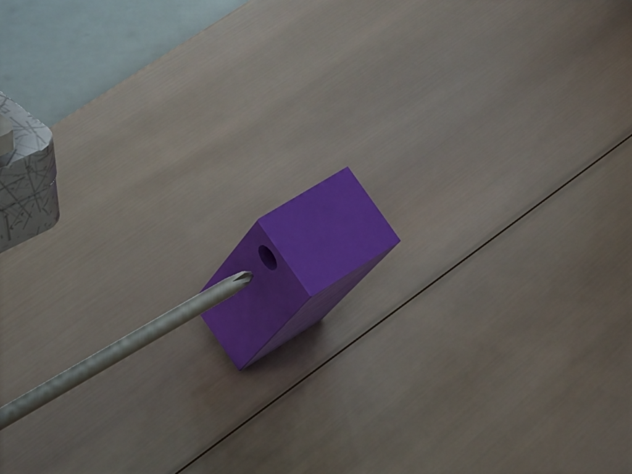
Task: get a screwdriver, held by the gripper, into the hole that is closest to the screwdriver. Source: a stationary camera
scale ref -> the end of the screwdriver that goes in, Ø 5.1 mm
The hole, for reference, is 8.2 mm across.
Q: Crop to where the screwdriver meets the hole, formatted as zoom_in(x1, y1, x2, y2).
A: zoom_in(170, 210, 310, 350)
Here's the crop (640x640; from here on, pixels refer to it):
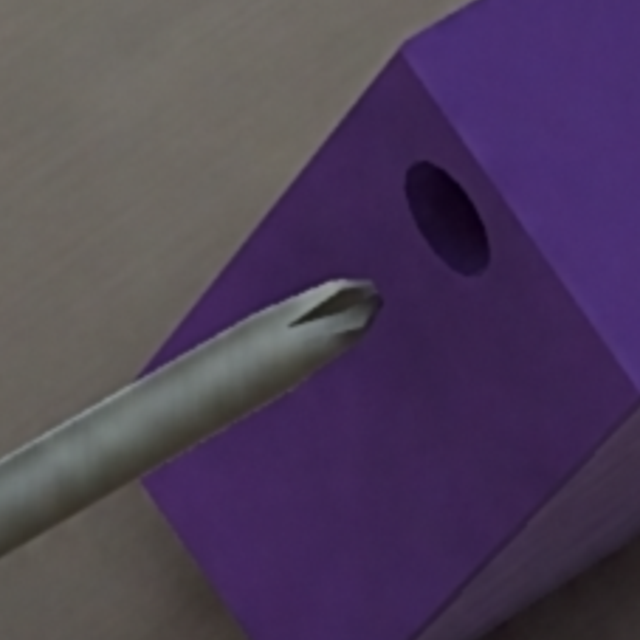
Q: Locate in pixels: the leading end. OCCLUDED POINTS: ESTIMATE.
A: (376, 292)
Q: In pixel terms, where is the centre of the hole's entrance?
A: (447, 219)
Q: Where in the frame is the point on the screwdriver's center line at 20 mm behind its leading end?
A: (121, 439)
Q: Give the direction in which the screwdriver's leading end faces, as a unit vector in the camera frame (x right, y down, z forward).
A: [0.76, -0.44, 0.48]
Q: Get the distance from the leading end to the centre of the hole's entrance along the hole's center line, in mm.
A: 7.1 mm
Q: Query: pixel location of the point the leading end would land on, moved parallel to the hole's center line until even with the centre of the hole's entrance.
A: (463, 239)
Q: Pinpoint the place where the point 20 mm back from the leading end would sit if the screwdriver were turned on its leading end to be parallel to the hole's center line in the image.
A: (124, 444)
